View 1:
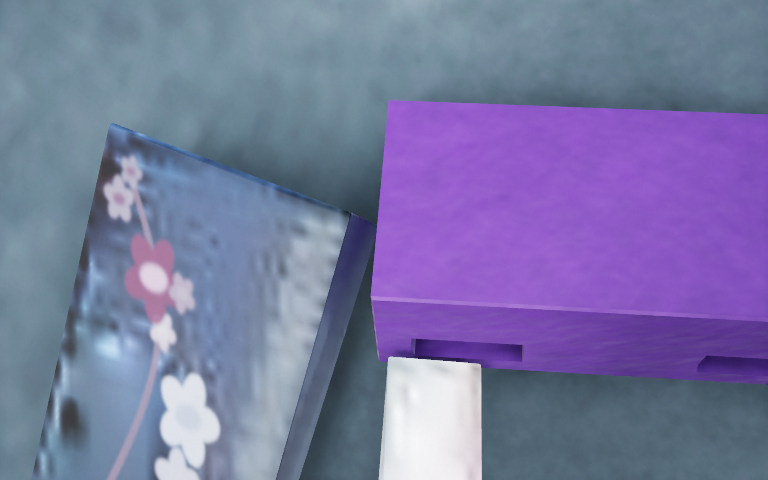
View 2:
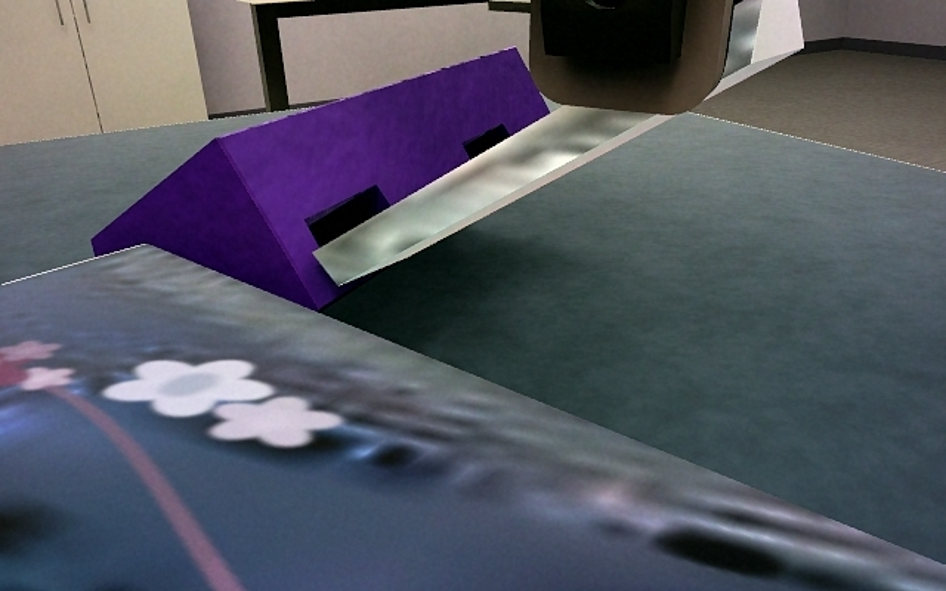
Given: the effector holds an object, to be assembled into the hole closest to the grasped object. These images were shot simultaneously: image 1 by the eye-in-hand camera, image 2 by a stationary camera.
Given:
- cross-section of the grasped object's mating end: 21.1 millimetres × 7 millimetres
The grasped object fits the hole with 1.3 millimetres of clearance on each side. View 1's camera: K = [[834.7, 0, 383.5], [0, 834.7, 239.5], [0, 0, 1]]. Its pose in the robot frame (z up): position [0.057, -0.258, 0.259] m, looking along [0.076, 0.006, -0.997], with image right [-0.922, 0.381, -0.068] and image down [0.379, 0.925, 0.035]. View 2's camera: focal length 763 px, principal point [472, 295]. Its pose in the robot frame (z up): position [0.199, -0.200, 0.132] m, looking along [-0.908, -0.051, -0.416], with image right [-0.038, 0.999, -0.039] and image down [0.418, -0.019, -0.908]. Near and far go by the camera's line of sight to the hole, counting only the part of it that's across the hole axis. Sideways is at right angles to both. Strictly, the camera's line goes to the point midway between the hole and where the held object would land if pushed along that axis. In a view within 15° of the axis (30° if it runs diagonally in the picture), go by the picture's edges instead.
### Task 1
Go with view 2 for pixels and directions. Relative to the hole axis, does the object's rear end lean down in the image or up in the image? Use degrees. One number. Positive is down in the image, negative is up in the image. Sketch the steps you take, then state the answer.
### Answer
Leading end at [356, 258]
50 mm back along its center line: [585, 130]
If it were straight, that would be at [585, 134]
The difference has a component of 3.3 px up in the image
At about 7.03 px/mm, that's 3.3 / 7.03 = 0.5 mm
Its rear end leans asin(0.5 / 50) = 1° that way, so its leading end points down in the image
So: -1
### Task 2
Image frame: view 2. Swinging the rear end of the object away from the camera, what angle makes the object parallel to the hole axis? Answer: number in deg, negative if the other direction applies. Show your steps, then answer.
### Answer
If it were straight, the object would be seen about 48° from end-on
It's seen about 48° from end-on
Its rear end leans 48 - 48 = 0°
So: 0
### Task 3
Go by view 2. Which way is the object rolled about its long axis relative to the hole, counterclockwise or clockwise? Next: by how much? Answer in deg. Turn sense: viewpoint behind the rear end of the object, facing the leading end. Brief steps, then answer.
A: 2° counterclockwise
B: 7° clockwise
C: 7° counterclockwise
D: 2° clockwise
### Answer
Across its leading end, its midline runs from [348, 241] to [364, 275]
Matched to the hole, that would run from [346, 241] to [366, 274]
So it's rolled about 7° clockwise
So: B
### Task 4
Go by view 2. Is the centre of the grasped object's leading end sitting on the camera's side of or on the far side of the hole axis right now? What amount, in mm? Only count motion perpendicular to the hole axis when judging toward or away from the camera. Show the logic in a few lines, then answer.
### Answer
View 2: leading end at [356, 258], hole at [356, 222]
View 1: leading end at [434, 365], hole at [467, 350]
Let g be the gap along the axis, d the offset away from view 2's camera, and s the offset downward in view 2
s ≈ 5.7 mm
In view 2 it looks -3.3 mm out along the axis: 0.75 g + 0.66 d - 0.02 s = -3.3
In view 1 it looks -7.0 mm across the axis (right is positive): 1.0 d - 0.04 s = -7.0
Solving: g = 1.7 mm, d = -6.8 mm
So: Camera's side, 6.8 mm
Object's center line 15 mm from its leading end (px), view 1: [431, 434]
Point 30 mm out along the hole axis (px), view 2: [474, 153]
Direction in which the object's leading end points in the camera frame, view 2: [-0.74, 0.34, 0.58]
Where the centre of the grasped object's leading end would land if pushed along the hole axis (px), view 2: [350, 261]
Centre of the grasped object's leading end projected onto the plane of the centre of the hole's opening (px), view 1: [434, 358]
